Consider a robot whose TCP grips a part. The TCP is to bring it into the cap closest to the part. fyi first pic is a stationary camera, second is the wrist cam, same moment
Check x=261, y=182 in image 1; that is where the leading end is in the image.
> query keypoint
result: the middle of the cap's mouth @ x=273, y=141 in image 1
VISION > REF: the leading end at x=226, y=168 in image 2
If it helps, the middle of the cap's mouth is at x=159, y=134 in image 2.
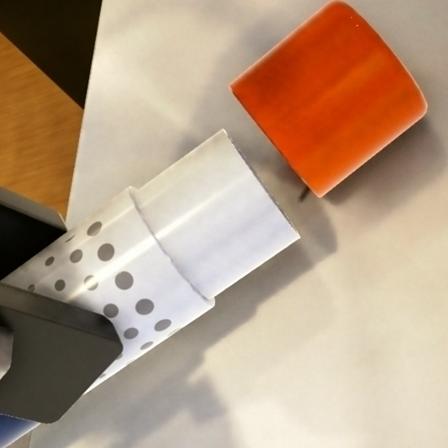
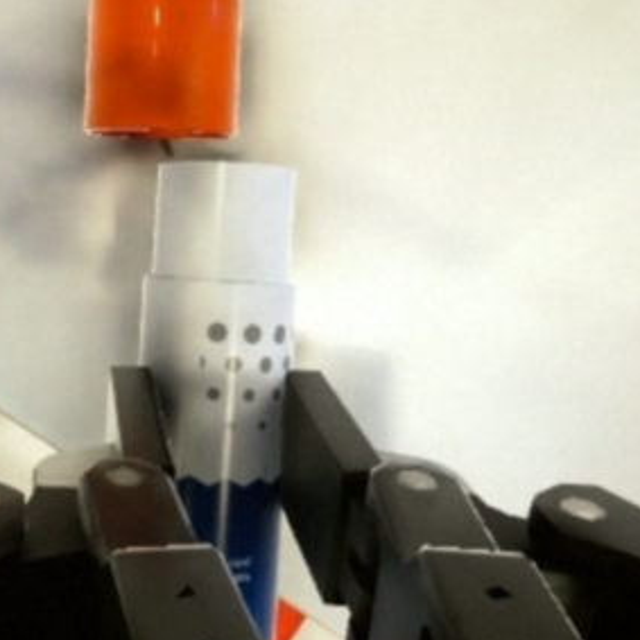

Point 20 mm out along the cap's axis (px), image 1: x=190, y=209
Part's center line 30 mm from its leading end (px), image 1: x=125, y=278
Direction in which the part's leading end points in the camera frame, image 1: [0.79, -0.56, -0.24]
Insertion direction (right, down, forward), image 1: [0.75, -0.61, -0.27]
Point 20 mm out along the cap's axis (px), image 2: x=154, y=246
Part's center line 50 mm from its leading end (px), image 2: x=209, y=454
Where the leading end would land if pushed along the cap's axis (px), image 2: x=228, y=135
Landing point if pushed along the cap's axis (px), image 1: x=287, y=162
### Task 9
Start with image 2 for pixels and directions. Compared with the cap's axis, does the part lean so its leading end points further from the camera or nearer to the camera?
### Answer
Further
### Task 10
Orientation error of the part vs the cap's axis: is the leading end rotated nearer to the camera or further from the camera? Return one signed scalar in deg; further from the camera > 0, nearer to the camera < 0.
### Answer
4
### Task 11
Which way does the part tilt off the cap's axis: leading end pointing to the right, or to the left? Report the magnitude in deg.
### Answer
Right, 1 degree
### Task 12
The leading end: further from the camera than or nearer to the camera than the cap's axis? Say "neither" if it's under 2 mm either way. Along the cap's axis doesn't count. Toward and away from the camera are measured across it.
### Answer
Nearer
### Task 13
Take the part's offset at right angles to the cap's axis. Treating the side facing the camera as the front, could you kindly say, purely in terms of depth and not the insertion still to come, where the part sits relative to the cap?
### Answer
In front of it
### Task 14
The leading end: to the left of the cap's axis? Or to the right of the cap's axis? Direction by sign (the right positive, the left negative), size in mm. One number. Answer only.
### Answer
12.0
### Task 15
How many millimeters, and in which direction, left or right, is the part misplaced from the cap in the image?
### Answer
12.0 mm, right
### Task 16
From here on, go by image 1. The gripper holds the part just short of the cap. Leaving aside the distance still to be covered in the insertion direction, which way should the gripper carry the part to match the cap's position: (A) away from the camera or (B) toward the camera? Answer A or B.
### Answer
A
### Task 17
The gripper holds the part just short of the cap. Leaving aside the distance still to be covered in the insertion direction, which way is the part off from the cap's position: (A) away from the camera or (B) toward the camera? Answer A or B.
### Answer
B
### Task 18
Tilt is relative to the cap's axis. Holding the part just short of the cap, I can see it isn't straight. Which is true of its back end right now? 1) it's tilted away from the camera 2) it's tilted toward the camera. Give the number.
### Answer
2
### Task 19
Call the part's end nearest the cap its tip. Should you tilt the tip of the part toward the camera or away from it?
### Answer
toward
